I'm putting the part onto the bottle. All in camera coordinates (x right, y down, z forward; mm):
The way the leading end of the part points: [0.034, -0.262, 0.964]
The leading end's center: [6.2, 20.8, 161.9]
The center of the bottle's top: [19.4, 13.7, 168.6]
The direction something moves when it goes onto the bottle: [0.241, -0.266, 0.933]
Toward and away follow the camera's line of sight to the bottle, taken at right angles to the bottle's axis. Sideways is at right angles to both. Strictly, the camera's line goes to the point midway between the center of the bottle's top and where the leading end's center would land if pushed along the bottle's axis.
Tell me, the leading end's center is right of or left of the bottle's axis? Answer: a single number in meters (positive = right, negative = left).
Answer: -0.0081

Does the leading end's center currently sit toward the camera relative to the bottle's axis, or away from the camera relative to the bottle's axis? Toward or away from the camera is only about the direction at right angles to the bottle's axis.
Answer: Away

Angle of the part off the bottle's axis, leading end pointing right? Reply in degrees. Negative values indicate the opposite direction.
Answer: -11

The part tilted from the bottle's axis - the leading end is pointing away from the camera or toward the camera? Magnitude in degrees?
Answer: Away, 5°
